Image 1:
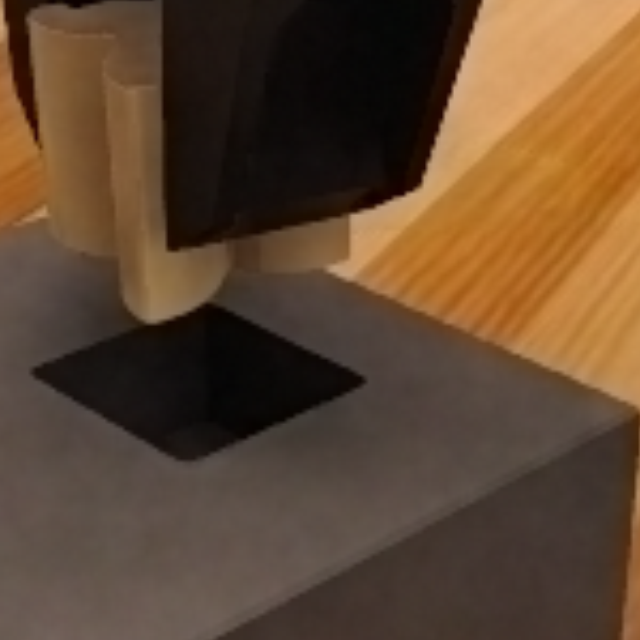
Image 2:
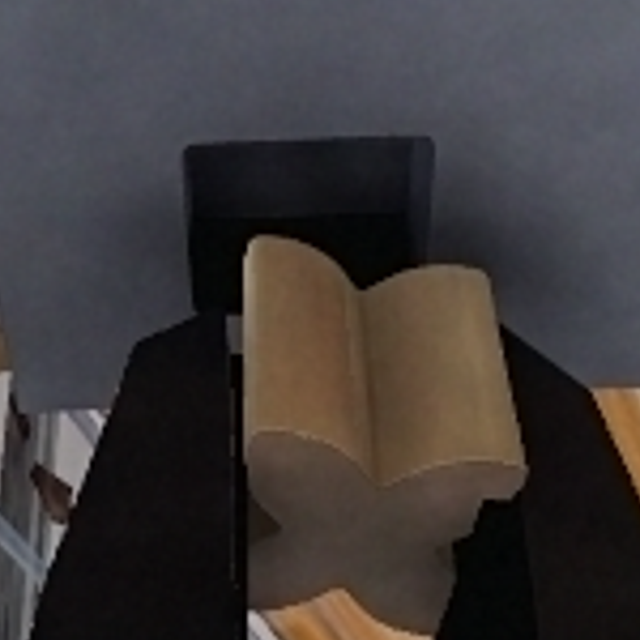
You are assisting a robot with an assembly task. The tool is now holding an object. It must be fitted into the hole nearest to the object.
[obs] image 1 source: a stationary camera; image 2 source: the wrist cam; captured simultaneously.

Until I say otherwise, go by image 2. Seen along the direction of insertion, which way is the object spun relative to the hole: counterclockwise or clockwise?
It's spun clockwise.
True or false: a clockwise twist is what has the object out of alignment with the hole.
True
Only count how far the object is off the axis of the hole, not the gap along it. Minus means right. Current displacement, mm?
-2 mm
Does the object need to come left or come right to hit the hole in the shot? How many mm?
Left, 2 mm
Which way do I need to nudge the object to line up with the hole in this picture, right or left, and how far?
Left, 2 mm
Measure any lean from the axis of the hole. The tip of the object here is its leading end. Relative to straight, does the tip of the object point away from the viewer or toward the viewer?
away
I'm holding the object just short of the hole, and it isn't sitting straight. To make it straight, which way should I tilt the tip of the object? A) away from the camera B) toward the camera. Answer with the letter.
B
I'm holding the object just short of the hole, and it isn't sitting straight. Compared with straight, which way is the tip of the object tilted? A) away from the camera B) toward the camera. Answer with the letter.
A
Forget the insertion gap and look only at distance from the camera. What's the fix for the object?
Move it toward the camera.
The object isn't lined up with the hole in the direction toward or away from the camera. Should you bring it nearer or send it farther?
Nearer
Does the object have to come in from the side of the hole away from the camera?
Yes
